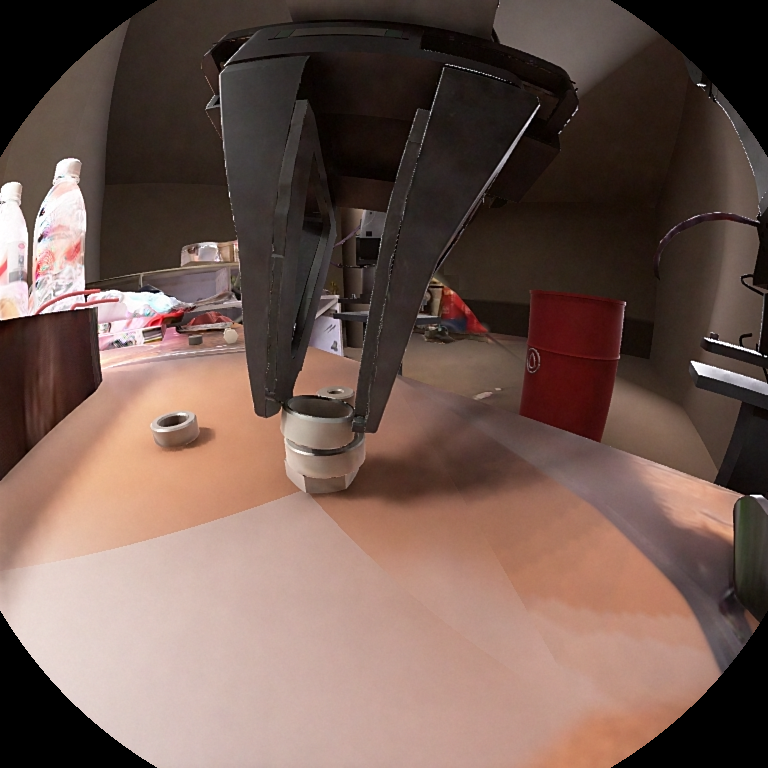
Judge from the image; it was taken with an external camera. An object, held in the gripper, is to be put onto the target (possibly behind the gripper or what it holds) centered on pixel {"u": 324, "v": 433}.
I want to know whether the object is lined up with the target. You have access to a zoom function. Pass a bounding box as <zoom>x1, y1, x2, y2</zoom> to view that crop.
<zoom>200, 350, 390, 540</zoom>
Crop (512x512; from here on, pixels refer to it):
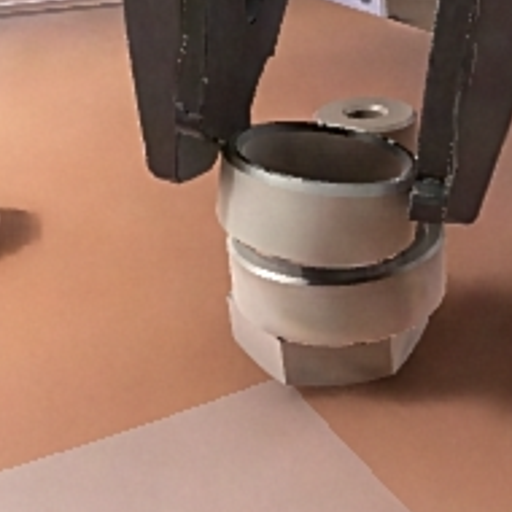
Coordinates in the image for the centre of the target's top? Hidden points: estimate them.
[335, 225]
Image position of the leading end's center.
[315, 225]
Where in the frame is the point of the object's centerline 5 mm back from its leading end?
[321, 172]
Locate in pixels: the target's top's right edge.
[444, 216]
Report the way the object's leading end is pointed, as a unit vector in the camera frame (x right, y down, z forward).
[-0.17, 0.96, 0.22]
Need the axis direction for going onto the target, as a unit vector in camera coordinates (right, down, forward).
[0.00, 0.96, 0.29]
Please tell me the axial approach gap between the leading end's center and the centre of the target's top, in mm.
3.8 mm
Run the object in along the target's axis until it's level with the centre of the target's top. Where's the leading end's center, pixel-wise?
[319, 263]
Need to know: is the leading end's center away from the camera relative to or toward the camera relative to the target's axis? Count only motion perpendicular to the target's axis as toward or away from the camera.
Toward
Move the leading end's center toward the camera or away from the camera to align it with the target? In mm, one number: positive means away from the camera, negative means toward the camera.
7.4
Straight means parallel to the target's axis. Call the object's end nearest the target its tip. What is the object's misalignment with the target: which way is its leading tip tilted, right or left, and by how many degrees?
Left, 10 degrees
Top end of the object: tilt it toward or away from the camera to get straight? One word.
toward
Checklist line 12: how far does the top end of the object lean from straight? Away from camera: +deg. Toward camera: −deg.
2°
